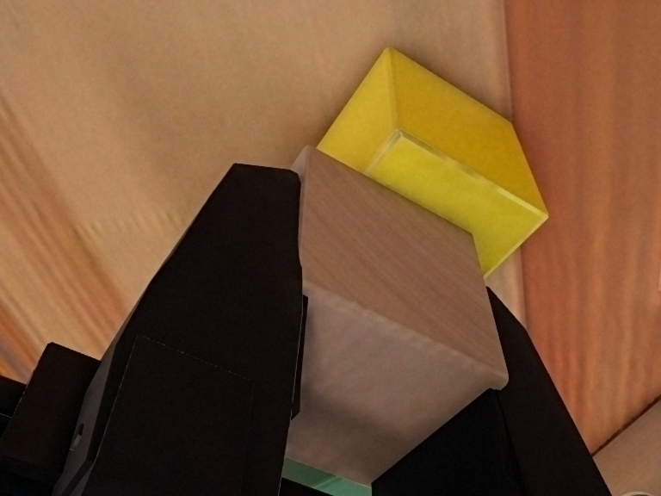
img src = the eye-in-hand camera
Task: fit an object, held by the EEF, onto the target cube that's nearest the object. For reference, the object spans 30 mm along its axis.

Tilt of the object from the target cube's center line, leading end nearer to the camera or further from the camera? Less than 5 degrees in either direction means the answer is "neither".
neither

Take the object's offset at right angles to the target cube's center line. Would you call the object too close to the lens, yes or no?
No

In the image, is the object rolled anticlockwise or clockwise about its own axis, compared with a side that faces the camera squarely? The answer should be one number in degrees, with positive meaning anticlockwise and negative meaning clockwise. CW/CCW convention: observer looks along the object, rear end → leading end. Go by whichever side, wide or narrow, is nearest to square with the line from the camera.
-32

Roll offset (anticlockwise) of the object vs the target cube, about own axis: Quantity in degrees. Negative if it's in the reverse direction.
0

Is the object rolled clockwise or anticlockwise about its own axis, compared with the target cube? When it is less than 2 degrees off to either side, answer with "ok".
ok

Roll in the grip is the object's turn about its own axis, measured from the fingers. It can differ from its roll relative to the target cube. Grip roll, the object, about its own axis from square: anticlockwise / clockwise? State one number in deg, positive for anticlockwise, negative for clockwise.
1
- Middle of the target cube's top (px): [420, 239]
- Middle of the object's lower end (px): [341, 252]
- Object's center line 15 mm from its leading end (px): [341, 319]
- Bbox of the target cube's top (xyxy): [294, 126, 554, 327]
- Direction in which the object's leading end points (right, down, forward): [0.02, -0.62, 0.78]

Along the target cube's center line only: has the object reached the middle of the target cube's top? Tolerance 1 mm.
Yes
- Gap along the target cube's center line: 0.3 mm
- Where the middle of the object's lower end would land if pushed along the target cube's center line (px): [341, 251]
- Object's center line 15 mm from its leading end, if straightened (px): [341, 320]
